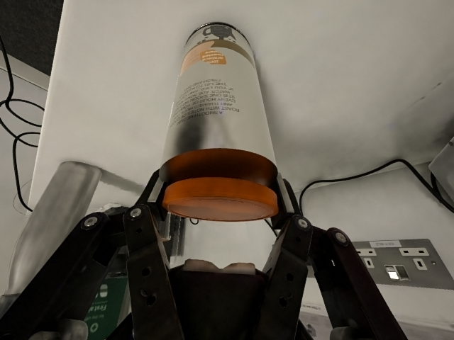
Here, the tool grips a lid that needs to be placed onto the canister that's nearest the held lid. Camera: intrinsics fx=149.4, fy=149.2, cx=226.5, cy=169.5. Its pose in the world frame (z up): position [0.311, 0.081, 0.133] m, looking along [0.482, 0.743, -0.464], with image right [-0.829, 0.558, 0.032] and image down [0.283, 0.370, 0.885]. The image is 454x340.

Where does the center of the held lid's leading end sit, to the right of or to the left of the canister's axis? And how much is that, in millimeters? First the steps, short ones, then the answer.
Leading end at [221, 199], canister at [219, 181]
Gap along the axis ≈ 7.0 mm
Pushed straight on, it lands at [221, 190]
Its miss has a component of 1.4 px to the right
Scale that way ≈ 1.45 px/mm
Offset = 1.4 / 1.45 = 1.0 mm
Final answer: 1.0 mm right
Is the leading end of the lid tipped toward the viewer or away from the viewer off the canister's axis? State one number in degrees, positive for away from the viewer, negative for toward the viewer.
0
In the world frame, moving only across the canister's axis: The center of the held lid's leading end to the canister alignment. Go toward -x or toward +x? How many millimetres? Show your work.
Move to the right ≈ -1.0 mm, along [-0.81, 0.59, 0.00]
Move away from the viewer ≈ -16.2 mm, along [0.59, 0.81, 0.00]
x: -1.0 × -0.81 + -16.2 × 0.59 = -8.7 mm
Final answer: 8.7 mm -x
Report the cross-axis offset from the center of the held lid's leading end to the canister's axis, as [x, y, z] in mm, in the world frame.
[-8.7, -13.7, 0.0]
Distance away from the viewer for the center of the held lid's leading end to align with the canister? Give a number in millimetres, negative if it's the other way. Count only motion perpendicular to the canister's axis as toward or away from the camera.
-16.2
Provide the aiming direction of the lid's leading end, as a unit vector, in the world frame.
[-0.06, 0.04, -1.00]
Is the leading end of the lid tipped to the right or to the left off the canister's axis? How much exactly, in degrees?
4° right
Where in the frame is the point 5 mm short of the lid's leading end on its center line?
[220, 206]
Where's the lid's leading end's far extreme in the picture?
[221, 210]
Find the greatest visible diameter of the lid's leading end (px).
111
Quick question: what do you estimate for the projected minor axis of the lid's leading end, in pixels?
33
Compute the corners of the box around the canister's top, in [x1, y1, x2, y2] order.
[158, 148, 278, 198]
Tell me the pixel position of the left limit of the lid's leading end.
[168, 196]
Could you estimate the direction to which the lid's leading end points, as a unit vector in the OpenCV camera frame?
[0.04, -0.89, 0.46]
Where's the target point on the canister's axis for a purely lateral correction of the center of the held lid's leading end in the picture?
[219, 191]
